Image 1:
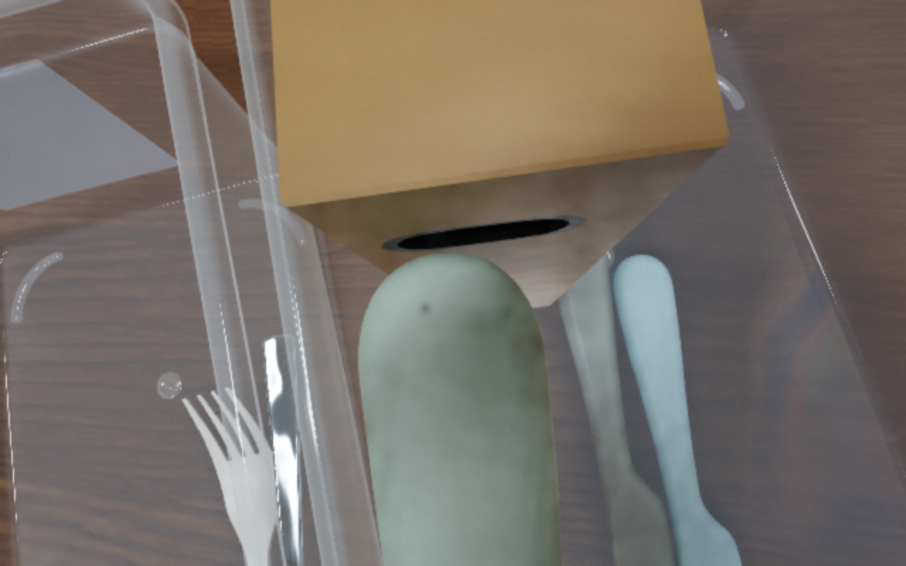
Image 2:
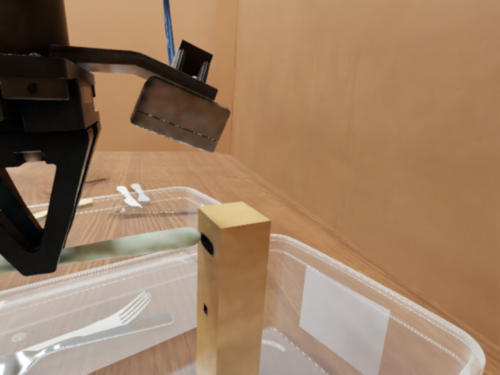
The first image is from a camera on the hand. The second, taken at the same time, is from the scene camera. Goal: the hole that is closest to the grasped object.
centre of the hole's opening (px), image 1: (482, 235)
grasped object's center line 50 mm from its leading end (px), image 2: (120, 247)
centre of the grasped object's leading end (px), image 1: (438, 254)

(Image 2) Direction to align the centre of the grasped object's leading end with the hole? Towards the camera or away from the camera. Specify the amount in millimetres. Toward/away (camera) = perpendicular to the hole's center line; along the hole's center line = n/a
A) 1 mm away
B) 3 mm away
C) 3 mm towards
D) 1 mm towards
C

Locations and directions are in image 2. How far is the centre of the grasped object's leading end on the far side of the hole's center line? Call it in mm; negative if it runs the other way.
3
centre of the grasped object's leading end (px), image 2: (199, 234)

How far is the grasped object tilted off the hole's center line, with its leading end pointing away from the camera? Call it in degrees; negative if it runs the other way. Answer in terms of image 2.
1
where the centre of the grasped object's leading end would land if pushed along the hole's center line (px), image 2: (204, 233)
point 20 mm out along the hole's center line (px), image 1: (500, 386)
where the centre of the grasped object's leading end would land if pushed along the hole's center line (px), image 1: (435, 231)
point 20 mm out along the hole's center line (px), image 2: (177, 249)

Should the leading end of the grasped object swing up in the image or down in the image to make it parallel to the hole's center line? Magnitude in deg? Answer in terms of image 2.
0°

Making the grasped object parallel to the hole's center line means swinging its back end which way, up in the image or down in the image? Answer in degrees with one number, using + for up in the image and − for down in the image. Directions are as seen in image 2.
0
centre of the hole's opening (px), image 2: (206, 243)
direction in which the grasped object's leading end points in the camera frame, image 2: [0.87, -0.08, 0.49]
